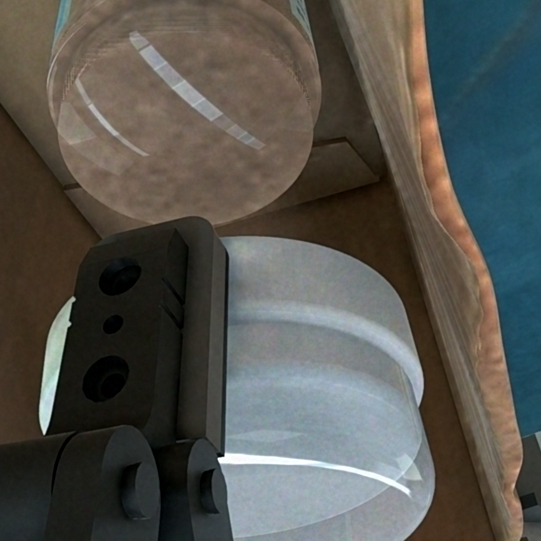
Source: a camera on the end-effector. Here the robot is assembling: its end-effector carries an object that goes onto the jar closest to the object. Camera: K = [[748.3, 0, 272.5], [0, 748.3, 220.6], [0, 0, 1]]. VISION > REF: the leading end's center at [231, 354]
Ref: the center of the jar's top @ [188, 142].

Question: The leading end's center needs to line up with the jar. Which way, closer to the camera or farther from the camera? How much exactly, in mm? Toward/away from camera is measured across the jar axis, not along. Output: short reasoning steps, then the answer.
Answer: Leading end at [231, 354], jar at [188, 142]
Gap along the axis ≈ 55.9 mm
Pushed straight on, it lands at [219, 162]
Its miss has a component of 21.3 px farther from the camera
Scale that way ≈ 3.03 px/mm
Offset = 21.3 / 3.03 = 7.0 mm
Answer: Closer, 7.0 mm

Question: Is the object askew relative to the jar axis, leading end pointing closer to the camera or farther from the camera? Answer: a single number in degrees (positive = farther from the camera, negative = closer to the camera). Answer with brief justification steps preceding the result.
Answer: If it were straight, the object would be seen about 57° from end-on
It's seen about 57° from end-on
Its rear end leans 57 - 57 = 0°
Answer: 0

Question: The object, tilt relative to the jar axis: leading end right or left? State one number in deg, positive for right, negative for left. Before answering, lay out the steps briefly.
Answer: Leading end at [231, 354]
30 mm back along its center line: [243, 502]
If it were straight, that would be at [240, 502]
The difference has a component of 3.0 px right
At about 5.81 px/mm, that's 3.0 / 5.81 = 0.5 mm
Its rear end leans asin(0.5 / 30) = 1° that way, so its leading end points left
Answer: -1

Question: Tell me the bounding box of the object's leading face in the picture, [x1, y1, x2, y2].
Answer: [46, 235, 406, 438]

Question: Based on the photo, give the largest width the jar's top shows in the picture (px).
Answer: 255 px

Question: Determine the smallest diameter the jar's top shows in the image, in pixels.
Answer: 194 px

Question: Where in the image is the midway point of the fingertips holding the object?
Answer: [238, 350]

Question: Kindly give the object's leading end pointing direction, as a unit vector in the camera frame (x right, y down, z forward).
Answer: [-0.11, -0.73, 0.67]
